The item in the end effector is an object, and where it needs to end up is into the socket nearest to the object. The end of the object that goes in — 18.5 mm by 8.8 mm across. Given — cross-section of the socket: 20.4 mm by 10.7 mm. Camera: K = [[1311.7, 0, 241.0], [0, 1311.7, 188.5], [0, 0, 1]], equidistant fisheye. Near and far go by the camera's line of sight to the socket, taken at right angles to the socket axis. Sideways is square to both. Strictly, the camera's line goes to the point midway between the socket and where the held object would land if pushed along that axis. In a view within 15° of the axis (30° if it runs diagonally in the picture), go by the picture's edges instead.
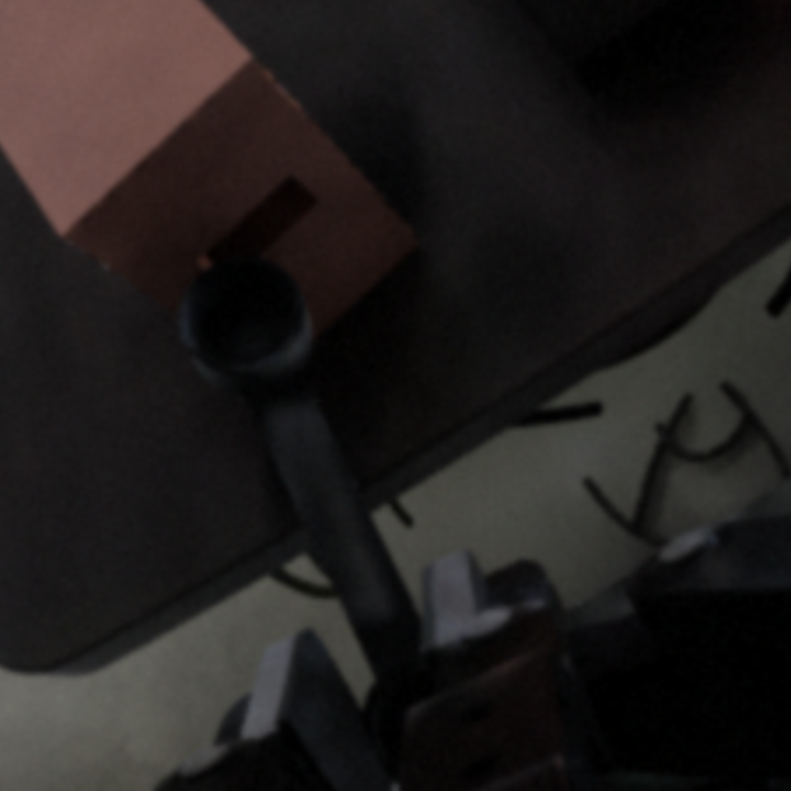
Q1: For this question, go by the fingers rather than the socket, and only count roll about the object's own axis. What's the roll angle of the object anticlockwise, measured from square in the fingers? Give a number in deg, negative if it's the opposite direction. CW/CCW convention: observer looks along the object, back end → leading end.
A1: -9
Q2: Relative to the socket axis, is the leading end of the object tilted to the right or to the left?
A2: Right
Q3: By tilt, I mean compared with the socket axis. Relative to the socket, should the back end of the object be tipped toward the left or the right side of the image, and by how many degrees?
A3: Toward the right side, 10 degrees
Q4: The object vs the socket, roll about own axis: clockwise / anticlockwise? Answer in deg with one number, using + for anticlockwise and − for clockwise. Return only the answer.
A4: -17
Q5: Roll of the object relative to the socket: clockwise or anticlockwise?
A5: Clockwise
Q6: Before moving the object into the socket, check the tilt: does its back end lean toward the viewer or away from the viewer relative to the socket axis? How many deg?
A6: 4 degrees away
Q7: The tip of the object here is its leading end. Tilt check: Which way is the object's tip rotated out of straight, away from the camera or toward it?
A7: The tip is rotated 4° toward the camera.
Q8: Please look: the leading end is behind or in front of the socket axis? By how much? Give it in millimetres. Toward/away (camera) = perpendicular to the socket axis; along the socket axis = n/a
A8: 8.1 mm in front
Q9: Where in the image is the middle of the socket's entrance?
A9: (258, 231)
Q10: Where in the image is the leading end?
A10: (222, 275)
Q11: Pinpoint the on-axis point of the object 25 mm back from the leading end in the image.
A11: (289, 413)
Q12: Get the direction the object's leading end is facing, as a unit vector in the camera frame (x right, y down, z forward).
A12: [-0.38, -0.75, 0.54]
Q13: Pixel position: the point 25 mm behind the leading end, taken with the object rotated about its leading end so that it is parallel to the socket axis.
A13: (311, 391)
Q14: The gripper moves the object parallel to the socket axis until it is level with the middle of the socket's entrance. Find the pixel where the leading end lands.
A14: (196, 241)
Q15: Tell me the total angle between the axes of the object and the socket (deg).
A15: 11
